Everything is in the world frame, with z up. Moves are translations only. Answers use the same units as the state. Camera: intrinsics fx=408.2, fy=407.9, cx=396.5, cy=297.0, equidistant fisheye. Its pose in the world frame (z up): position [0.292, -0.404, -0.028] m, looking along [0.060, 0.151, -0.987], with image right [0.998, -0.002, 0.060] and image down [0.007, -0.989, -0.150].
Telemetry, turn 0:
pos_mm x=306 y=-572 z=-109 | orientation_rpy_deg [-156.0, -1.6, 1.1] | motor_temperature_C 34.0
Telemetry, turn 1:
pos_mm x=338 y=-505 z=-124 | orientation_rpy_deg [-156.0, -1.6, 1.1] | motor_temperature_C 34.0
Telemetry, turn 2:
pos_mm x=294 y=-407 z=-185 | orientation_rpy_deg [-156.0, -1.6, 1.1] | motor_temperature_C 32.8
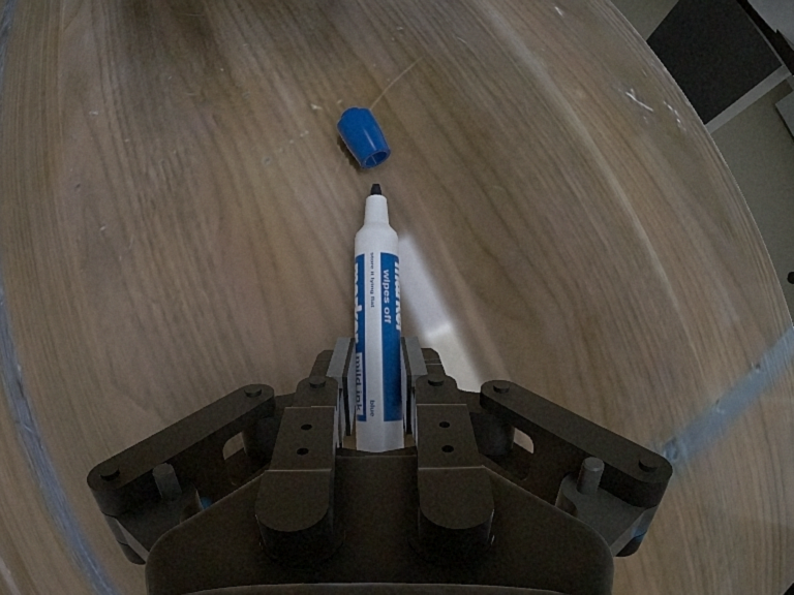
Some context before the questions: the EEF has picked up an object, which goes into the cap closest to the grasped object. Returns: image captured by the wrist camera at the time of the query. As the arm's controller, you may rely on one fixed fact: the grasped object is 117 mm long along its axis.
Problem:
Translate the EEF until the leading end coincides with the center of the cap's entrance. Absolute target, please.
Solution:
x=294 y=-395 z=-185
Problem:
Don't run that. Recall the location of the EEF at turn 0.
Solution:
x=306 y=-572 z=-109
